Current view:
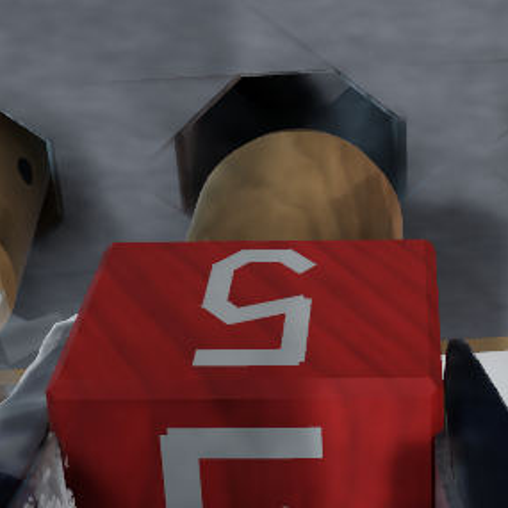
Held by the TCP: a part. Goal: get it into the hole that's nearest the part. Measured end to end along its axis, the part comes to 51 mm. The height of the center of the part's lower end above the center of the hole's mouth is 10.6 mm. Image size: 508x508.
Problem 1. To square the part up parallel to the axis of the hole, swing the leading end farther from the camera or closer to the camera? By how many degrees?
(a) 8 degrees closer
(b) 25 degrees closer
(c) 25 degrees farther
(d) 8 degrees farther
a
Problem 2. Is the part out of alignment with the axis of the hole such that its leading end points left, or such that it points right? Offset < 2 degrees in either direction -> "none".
right
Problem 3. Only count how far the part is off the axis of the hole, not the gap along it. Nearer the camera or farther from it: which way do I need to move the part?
Farther from it.
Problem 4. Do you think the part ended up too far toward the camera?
Yes
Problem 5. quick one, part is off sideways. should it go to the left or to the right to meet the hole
to the left
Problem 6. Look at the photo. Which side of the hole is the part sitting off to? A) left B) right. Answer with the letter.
B
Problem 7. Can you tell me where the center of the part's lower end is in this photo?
(301, 208)
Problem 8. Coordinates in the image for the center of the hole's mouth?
(293, 169)
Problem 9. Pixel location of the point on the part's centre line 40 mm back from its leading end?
(266, 448)
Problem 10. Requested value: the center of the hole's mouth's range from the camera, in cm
15.5 cm
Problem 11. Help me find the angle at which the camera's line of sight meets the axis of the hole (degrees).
37 degrees
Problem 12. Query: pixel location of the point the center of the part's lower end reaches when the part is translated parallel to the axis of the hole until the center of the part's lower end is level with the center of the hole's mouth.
(300, 154)
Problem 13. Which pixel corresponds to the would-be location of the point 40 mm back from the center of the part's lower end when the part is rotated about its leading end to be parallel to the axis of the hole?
(308, 497)
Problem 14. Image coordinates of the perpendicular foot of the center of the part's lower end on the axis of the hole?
(293, 223)
